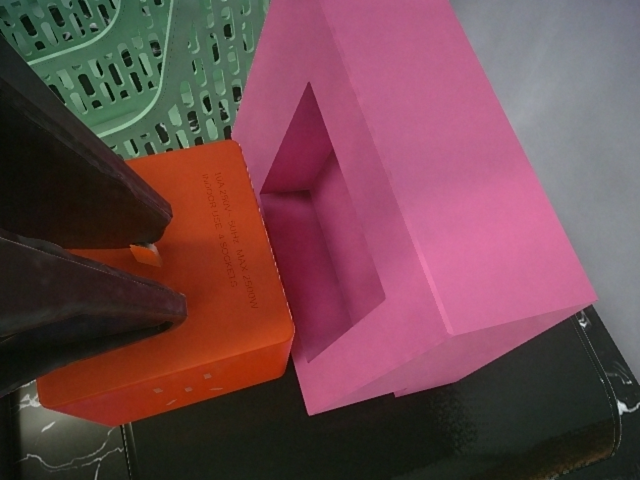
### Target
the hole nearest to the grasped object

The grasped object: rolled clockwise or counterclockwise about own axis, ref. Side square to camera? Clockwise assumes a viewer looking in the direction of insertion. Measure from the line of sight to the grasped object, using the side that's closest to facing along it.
Counterclockwise

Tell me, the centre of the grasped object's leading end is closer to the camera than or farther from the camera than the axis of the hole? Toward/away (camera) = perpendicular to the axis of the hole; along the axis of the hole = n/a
Farther

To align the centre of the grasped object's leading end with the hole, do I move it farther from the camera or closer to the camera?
Closer

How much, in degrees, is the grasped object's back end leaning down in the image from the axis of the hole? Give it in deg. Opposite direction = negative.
5.7

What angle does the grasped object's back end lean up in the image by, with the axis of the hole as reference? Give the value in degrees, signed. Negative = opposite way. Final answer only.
-5.7

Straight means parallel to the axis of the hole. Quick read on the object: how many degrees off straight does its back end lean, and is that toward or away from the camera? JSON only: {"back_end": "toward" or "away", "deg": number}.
{"back_end": "away", "deg": 12.2}

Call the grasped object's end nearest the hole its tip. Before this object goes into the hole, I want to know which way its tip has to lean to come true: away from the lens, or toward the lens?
Away from the lens

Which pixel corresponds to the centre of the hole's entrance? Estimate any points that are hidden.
x=308, y=234

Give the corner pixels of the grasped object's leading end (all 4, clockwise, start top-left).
x=239, y=137, x=297, y=335, x=287, y=373, x=244, y=222

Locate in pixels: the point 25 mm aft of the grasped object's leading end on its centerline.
x=185, y=287

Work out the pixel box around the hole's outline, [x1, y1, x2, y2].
[259, 79, 386, 364]

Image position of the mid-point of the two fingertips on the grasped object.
x=181, y=249

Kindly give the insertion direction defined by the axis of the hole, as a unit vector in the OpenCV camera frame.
[0.90, -0.13, 0.41]

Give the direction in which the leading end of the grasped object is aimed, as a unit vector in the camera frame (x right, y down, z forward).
[0.95, -0.24, 0.20]

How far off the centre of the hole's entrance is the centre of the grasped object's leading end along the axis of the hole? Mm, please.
7.6 mm

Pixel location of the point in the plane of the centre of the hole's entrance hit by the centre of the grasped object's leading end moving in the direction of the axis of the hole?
x=288, y=263
